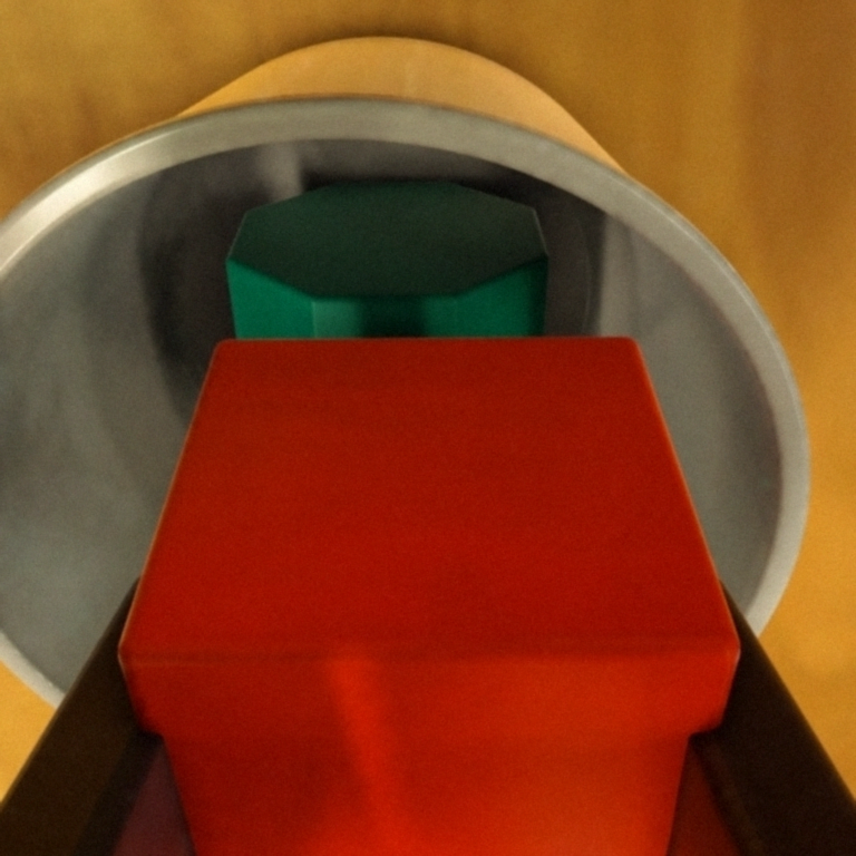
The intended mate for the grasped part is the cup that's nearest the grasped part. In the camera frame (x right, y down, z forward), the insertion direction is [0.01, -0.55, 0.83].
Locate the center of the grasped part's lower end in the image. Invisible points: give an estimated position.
[427, 471]

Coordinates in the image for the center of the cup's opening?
[360, 552]

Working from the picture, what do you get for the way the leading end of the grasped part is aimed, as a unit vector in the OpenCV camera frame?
[0.00, -0.56, 0.83]

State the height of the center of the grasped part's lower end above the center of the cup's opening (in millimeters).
3 mm

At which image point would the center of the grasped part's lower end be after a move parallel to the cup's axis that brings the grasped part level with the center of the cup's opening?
[427, 454]

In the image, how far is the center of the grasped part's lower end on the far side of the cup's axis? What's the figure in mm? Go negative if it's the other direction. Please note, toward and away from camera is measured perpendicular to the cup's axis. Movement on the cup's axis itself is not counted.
-12

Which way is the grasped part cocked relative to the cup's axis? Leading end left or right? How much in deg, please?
Left, 1°

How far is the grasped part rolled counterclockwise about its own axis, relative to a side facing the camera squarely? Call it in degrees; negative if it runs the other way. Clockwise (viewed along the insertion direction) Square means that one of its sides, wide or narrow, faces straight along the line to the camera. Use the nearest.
0
